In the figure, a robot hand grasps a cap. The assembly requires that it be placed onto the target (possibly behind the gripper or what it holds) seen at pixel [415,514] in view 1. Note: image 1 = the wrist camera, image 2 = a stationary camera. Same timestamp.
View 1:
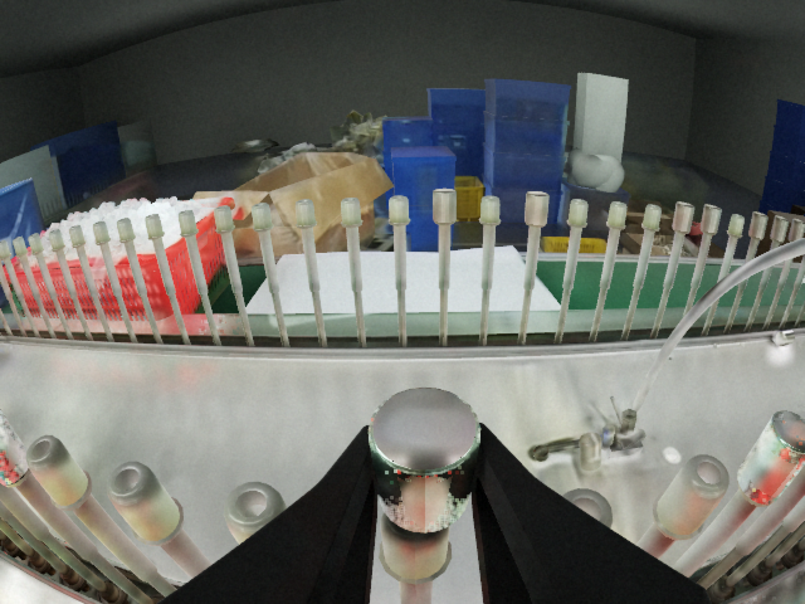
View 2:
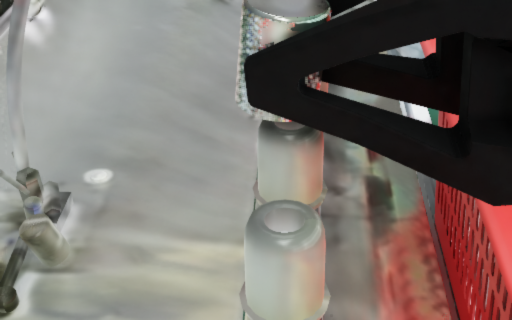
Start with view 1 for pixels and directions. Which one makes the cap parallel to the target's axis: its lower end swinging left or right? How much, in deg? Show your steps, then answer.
Lower end at (424, 492)
30 mm back along its center line: (424, 431)
If it were straight, that would be at (425, 423)
The difference has a component of 1.4 px left
At about 4.36 px/mm, that's 1.4 / 4.36 = 0.3 mm
Its back end leans asin(0.3 / 30) = 1° that way, so its lower end points right
So: left, 1°
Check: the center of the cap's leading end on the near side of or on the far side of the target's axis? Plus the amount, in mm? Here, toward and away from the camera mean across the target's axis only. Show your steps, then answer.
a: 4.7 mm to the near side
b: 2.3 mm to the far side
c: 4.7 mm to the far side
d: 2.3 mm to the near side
View 1: lower end at (424, 492), target at (415, 514)
View 2: lower end at (276, 100), target at (290, 119)
Let g be the gap along the axis, d the offset away from view 1's camera, and s the offset to the right in view 1
s ≈ 2.5 mm
In view 1 it looks 6.6 mm out along the axis: 0.49 g + 0.87 d - 0.02 s = 6.6
In view 2 it looks 5.8 mm out along the axis: 0.87 g + 0.01 d + 0.49 s = 5.8
Solving: g = 5.2 mm, d = 4.7 mm
So: c
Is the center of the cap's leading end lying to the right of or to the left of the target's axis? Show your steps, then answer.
Lower end at (424, 492), target at (415, 514)
Gap along the axis ≈ 5.2 mm
Pushed straight on, it lands at (423, 501)
Its miss has a component of 8.8 px right
Scale that way ≈ 3.46 px/mm
Offset = 8.8 / 3.46 = 2.5 mm
So: right
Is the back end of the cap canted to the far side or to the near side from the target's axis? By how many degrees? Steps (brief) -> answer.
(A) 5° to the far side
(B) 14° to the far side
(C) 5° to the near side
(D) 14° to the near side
Lower end at (424, 492)
30 mm back along its center line: (424, 431)
If it were straight, that would be at (425, 423)
The difference has a component of 8.1 px to the near side
At about 3.21 px/mm, that's 8.1 / 3.21 = 2.5 mm
Its back end leans asin(2.5 / 30) = 5° that way, so its lower end points to the far side
So: C
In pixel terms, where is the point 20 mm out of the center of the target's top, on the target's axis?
(414, 476)
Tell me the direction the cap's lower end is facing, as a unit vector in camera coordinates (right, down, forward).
[0.04, 0.81, 0.58]
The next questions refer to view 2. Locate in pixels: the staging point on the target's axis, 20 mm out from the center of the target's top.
(292, 60)
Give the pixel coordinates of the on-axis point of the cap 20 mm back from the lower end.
(282, 40)
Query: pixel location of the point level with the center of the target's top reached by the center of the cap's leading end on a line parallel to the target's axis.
(276, 115)
